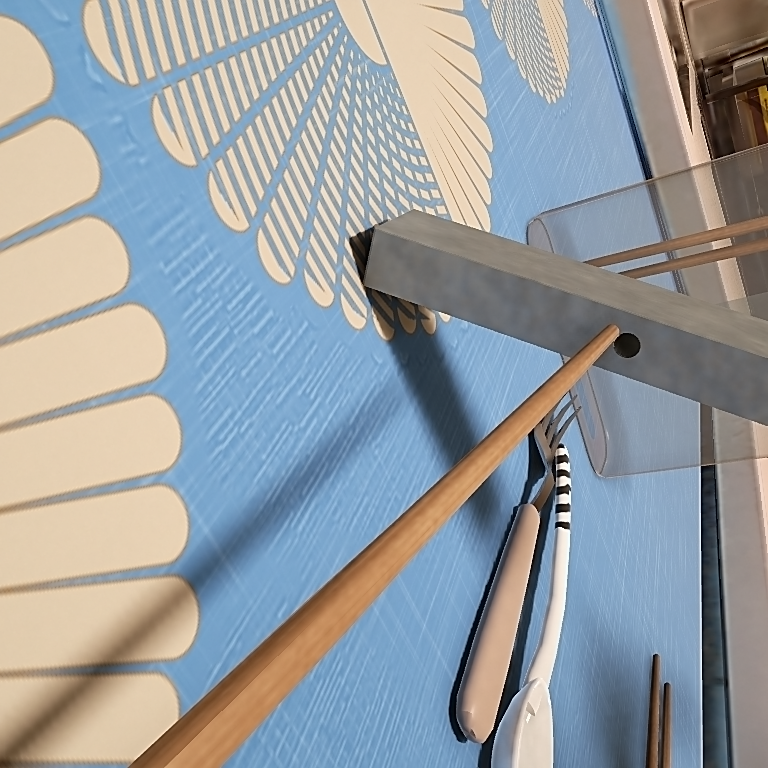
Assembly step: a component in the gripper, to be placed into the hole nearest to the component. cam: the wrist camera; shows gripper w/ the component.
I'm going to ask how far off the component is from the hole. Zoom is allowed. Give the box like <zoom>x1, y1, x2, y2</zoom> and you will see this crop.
<zoom>540, 270, 660, 390</zoom>
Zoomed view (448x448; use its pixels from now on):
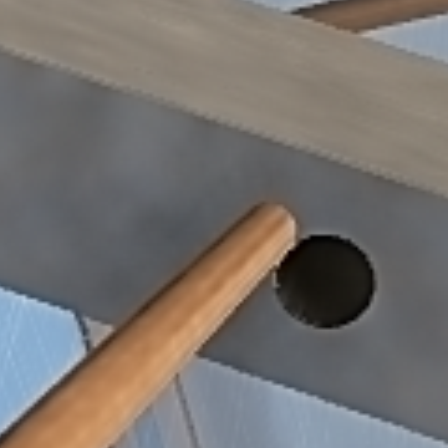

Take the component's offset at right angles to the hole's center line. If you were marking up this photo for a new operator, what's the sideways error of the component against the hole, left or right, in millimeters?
Left, 5 mm

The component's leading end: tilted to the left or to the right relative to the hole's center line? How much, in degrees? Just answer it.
9 degrees right

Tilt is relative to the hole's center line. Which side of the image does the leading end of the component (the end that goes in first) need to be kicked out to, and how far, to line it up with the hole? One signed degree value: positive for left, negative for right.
9°

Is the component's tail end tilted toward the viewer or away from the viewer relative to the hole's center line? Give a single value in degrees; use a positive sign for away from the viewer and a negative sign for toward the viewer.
+7

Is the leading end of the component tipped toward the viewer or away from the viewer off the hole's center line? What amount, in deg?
7 degrees toward

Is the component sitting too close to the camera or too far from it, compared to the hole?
Too close

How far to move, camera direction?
4 mm away from the camera.
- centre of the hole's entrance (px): (324, 281)
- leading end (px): (273, 223)
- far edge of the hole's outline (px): (305, 325)
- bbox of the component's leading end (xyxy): [247, 197, 300, 249]
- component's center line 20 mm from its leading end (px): (169, 328)
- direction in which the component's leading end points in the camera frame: [0.54, -0.38, 0.76]
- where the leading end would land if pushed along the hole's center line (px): (281, 206)
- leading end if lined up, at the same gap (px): (317, 300)
